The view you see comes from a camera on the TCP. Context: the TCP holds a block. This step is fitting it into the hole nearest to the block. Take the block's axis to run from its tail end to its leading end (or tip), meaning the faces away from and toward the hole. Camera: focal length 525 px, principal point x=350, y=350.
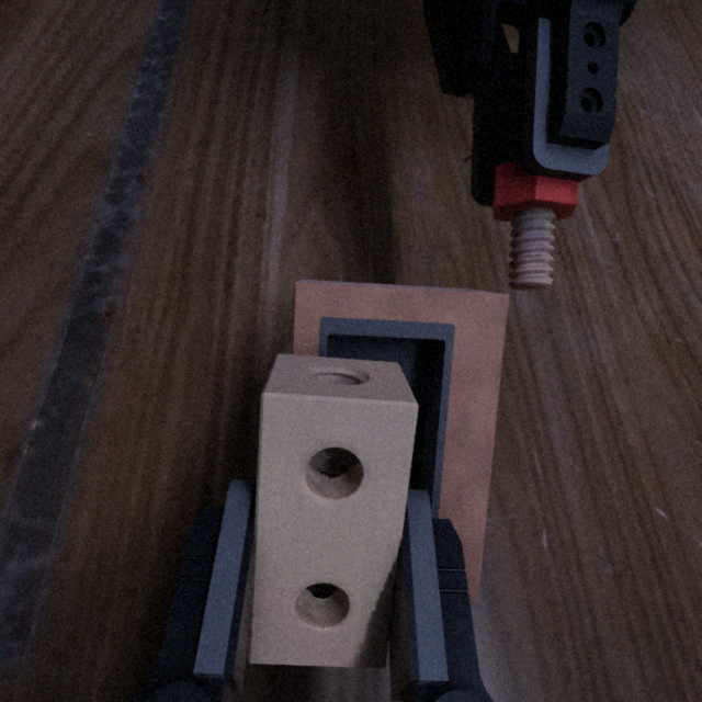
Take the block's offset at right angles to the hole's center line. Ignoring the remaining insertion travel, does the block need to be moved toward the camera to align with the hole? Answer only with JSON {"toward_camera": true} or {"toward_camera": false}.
{"toward_camera": true}
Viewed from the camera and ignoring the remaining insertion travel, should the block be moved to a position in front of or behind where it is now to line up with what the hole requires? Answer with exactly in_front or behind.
in_front
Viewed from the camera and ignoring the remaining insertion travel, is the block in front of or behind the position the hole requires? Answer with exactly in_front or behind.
behind
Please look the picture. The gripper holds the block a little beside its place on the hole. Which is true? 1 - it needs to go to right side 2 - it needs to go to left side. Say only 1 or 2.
1
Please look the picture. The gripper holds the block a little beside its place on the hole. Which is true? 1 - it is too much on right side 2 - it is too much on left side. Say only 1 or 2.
2
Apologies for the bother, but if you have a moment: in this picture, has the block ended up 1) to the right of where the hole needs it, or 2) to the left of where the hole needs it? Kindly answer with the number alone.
2
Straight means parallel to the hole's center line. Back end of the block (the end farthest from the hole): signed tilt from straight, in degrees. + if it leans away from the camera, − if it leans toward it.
5.4°
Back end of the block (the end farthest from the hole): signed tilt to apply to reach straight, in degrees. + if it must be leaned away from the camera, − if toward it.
-5.4°
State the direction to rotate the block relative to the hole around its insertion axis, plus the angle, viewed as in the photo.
counterclockwise, 1.5°
